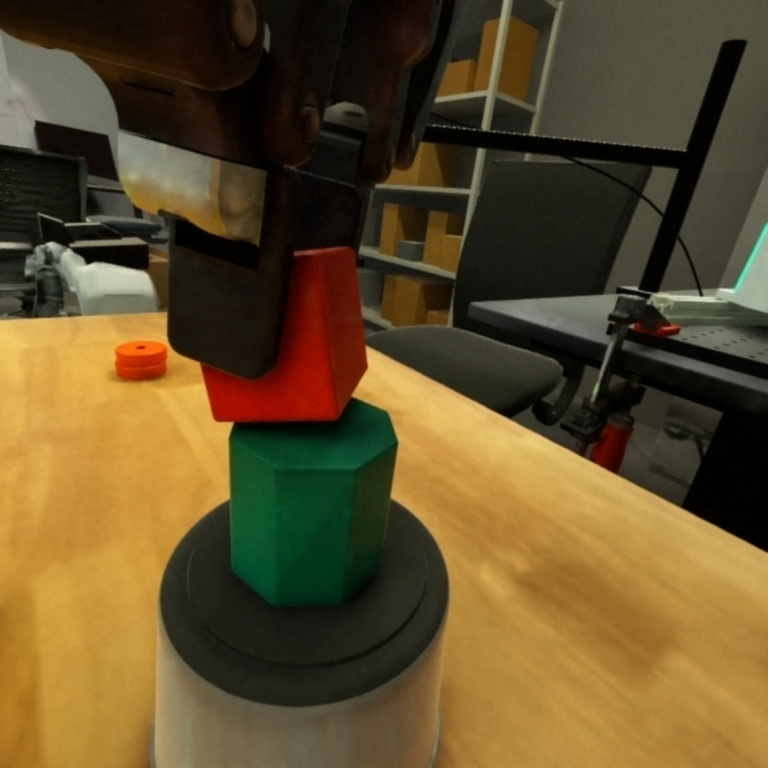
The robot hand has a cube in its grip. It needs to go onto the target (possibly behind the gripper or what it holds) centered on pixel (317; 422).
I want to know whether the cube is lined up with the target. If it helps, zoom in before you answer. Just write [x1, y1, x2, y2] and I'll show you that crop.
[170, 230, 550, 610]
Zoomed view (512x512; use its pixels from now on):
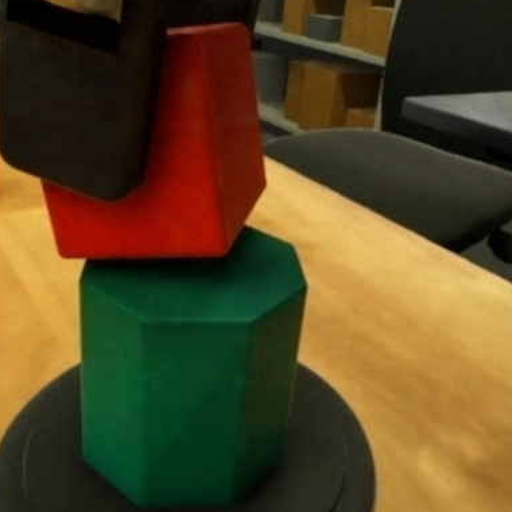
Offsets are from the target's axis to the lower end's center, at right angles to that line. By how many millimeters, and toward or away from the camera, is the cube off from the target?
7.0 mm away from the camera.
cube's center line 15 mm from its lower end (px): (161, 140)
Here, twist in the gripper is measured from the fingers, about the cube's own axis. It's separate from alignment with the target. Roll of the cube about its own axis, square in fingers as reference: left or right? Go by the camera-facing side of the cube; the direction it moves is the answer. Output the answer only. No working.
right
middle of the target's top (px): (198, 259)
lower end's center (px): (175, 221)
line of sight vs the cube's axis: 71°
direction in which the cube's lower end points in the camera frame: [0.09, 0.94, 0.33]
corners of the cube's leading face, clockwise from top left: (55, 262), (137, 194), (268, 189), (228, 258)
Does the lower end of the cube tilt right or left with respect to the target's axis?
right
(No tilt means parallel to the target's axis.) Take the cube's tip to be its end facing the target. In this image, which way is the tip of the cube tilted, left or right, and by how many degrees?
Right, 11 degrees
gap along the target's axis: 4.0 mm
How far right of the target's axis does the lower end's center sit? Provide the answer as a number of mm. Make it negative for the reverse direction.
-4.4
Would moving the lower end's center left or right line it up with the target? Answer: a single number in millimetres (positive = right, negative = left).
4.4
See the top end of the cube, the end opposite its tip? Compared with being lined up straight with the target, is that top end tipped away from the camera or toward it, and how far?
Away from the camera, 5 degrees.
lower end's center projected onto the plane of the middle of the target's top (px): (174, 240)
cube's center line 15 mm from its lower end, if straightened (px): (178, 141)
